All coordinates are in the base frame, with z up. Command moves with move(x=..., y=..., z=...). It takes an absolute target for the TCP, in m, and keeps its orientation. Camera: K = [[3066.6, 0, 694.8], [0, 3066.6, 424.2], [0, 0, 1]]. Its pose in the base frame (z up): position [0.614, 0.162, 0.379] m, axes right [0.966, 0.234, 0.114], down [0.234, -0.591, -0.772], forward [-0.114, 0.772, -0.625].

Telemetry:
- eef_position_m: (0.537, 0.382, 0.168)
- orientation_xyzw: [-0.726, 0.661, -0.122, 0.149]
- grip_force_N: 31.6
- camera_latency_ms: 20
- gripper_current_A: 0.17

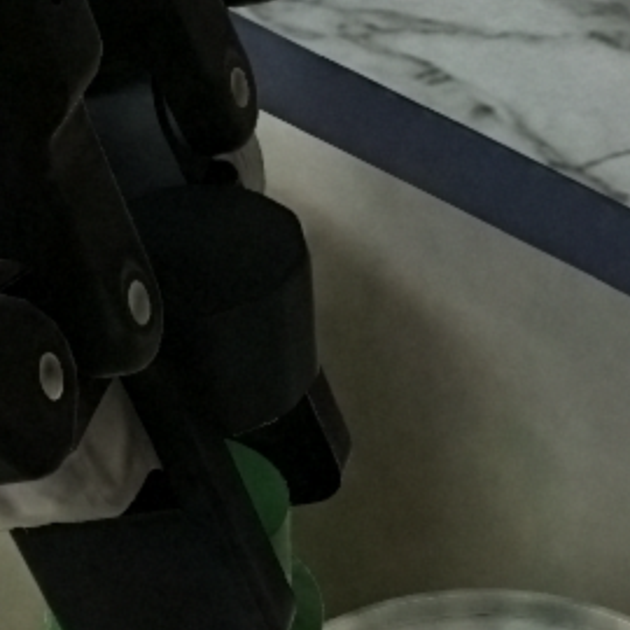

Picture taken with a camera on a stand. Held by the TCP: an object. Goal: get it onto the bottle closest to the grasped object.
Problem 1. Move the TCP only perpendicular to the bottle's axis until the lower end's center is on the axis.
move(x=0.536, y=0.380, z=0.168)
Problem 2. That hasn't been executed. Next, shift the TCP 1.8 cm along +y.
move(x=0.537, y=0.400, z=0.168)
